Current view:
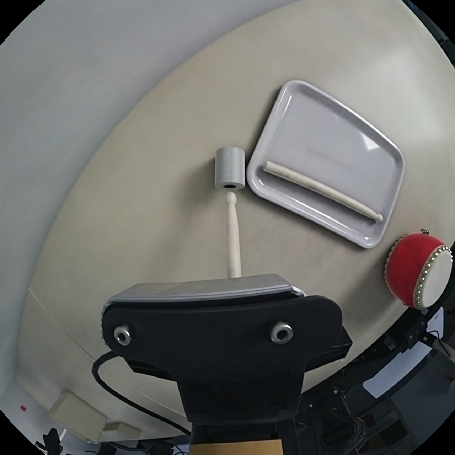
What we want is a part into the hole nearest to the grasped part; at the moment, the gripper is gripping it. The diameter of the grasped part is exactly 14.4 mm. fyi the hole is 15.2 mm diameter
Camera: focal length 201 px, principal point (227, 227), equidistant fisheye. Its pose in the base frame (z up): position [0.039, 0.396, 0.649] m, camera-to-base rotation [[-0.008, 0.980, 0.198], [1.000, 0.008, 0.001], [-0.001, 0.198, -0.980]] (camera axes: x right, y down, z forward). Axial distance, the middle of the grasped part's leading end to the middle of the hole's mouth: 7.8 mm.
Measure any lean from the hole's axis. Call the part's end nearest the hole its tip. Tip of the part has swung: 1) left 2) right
1
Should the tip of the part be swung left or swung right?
It should be swung right.
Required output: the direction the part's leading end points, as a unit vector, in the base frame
[-0.85, -0.05, -0.52]
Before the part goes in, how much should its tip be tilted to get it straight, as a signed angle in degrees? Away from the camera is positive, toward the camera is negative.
-16°
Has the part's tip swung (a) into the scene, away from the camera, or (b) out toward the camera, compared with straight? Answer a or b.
a
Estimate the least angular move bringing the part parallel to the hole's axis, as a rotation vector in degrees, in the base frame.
[1, 16, -3]
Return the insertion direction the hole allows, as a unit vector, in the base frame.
[-0.97, 0.00, -0.26]
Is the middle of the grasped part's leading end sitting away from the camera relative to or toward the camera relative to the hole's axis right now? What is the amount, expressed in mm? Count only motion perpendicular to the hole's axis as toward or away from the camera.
Hard to tell from this view: probably between 9.0 mm toward and 11.0 mm away. I'd look again from closer, or from another side.
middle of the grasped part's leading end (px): (229, 192)
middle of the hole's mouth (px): (229, 186)
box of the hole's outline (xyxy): [223, 184, 236, 188]
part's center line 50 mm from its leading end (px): (232, 232)
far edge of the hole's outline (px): (229, 188)
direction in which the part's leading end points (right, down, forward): [-0.04, -0.94, 0.34]
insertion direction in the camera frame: [0.01, -1.00, 0.06]
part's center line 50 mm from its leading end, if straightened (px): (229, 234)
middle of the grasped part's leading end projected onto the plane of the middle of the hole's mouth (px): (229, 185)
